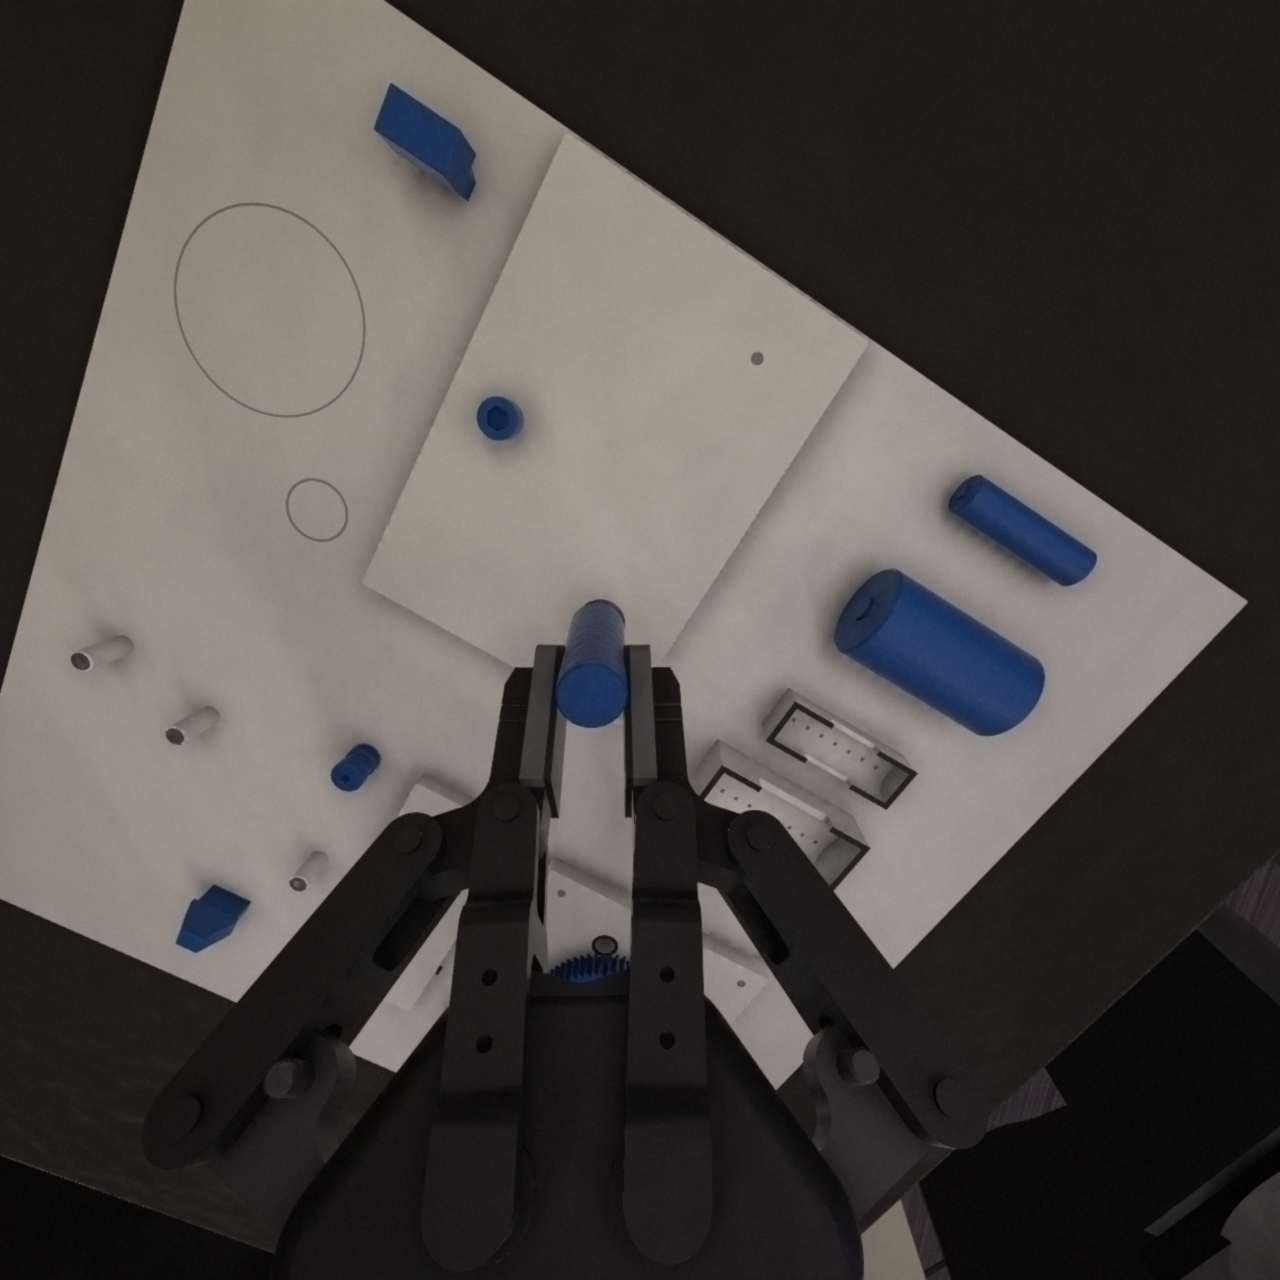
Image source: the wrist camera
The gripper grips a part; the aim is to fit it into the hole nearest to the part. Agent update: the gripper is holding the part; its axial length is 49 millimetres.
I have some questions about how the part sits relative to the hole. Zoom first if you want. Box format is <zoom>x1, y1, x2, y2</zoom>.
<zoom>470, 490, 710, 730</zoom>
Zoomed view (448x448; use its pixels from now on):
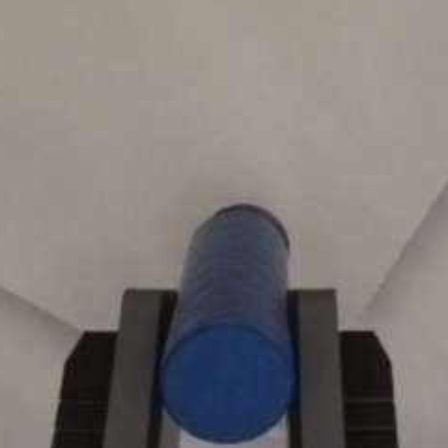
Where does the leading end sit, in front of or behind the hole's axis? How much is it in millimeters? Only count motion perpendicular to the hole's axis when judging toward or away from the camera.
8 mm in front
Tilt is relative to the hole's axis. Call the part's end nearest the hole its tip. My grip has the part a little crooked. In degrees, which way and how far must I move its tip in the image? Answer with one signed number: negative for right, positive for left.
-4°
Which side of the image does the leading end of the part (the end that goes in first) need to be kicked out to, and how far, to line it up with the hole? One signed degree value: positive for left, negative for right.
-4°
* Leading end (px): [237, 257]
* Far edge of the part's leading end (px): [222, 302]
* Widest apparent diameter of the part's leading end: 100 px
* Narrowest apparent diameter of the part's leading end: 94 px
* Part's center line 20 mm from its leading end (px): [233, 301]
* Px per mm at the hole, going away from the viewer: 5.1
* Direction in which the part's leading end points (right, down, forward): [-0.04, -0.33, 0.94]
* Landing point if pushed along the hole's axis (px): [253, 209]
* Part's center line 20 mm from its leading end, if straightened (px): [222, 299]
